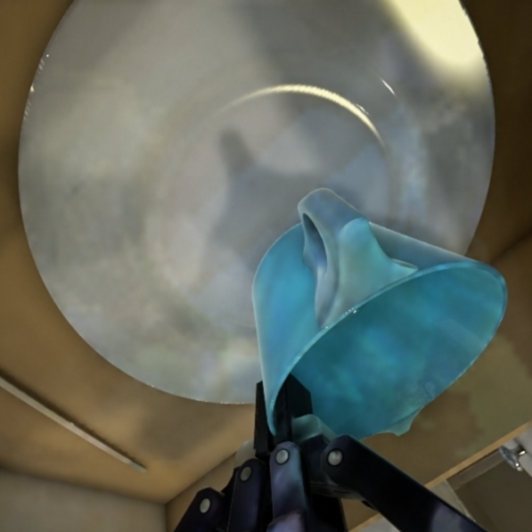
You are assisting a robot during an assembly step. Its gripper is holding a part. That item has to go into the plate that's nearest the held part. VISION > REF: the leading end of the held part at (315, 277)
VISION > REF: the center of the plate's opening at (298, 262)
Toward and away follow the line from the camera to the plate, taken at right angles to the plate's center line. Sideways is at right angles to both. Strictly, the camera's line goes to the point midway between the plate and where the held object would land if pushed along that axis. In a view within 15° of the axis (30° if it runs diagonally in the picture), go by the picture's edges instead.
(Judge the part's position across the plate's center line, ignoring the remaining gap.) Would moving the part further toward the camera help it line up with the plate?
Yes
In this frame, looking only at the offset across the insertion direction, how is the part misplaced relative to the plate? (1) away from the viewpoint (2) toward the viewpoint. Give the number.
1
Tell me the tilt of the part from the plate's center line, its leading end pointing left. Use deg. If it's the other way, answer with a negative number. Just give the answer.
+1
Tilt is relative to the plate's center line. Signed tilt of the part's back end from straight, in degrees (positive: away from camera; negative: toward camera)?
+8°
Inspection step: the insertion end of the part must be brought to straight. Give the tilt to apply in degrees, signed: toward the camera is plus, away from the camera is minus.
-8°
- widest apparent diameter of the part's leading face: 138 px
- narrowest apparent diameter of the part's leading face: 97 px
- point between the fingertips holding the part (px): (284, 386)
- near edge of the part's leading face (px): (283, 231)
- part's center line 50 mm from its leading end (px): (369, 346)
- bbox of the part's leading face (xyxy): [251, 211, 373, 328]
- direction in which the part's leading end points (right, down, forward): [-0.38, -0.68, 0.62]
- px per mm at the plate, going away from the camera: 1.7
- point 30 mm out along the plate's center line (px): (320, 293)
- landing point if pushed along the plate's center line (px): (311, 272)
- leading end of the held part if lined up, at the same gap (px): (302, 267)
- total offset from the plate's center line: 9.8 mm
